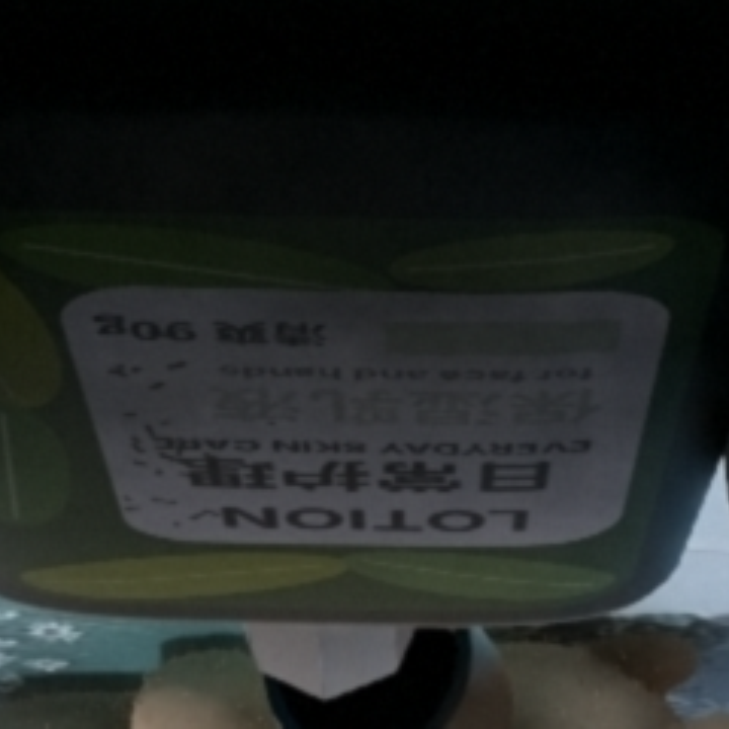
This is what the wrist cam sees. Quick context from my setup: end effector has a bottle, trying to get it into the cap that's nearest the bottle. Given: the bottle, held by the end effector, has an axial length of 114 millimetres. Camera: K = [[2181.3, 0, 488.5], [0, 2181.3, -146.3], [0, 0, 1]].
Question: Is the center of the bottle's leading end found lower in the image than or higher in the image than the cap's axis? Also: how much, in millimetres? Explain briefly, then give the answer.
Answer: Leading end at (330, 600), cap at (366, 655)
Gap along the axis ≈ 27.3 mm
Pushed straight in, it lands at (396, 675)
Its miss has a component of 21.8 px down in the image
Scale that way ≈ 10.61 px/mm
Offset = 21.8 / 10.61 = 2.1 mm
Answer: 2.1 mm lower

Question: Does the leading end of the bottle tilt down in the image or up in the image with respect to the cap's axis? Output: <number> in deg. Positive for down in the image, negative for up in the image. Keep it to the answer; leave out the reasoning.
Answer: 2
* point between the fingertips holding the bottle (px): (294, 212)
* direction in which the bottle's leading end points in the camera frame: [-0.03, 0.58, 0.81]
